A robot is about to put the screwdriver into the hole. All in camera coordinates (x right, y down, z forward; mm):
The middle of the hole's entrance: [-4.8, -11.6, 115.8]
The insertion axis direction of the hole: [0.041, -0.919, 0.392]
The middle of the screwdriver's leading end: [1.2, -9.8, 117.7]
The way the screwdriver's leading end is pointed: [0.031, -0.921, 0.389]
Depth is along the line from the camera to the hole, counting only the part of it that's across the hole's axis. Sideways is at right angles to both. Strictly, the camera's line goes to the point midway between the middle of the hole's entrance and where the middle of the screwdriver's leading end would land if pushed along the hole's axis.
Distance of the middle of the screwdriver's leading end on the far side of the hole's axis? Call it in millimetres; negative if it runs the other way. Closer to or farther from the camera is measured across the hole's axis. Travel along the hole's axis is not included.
2.2
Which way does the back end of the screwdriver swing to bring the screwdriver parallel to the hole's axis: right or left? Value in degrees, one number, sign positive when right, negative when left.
-1
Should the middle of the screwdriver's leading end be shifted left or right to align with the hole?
left
